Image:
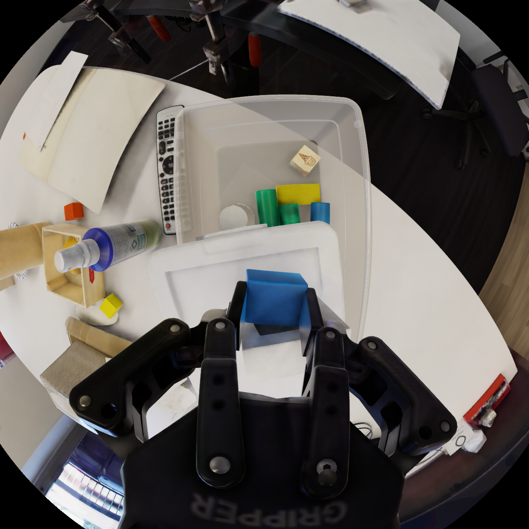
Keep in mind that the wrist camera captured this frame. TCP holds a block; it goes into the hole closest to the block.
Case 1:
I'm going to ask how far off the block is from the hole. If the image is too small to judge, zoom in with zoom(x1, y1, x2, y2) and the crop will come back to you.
zoom(180, 220, 330, 370)
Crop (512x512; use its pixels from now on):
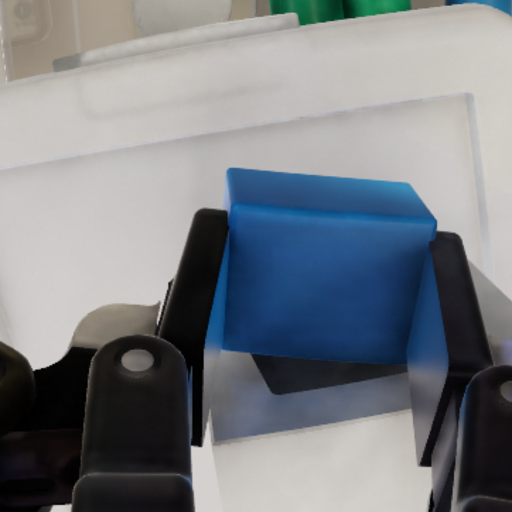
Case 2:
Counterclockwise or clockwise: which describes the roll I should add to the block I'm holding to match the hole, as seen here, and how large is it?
Counterclockwise, 9°.
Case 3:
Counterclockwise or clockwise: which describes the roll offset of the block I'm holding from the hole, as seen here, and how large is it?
Clockwise, 9°.
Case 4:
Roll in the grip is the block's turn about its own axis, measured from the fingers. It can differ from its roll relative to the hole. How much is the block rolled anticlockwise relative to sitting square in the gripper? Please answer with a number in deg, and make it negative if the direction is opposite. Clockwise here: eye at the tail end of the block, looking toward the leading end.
2
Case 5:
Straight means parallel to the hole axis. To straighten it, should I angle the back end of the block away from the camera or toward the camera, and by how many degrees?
Away from the camera, 5 degrees
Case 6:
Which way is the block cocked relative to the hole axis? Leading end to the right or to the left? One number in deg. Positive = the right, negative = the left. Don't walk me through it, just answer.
-11
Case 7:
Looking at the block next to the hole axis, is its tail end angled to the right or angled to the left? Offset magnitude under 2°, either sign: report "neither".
right
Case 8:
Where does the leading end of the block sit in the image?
[308, 335]
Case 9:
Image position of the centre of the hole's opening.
[352, 356]
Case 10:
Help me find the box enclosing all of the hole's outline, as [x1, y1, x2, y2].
[249, 323, 459, 394]
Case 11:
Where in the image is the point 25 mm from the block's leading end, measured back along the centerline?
[324, 216]
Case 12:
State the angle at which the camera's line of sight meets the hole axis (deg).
60°
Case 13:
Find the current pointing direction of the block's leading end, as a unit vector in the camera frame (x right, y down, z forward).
[-0.10, 0.94, 0.34]
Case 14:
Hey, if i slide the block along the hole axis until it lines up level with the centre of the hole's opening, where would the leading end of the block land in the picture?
[309, 358]
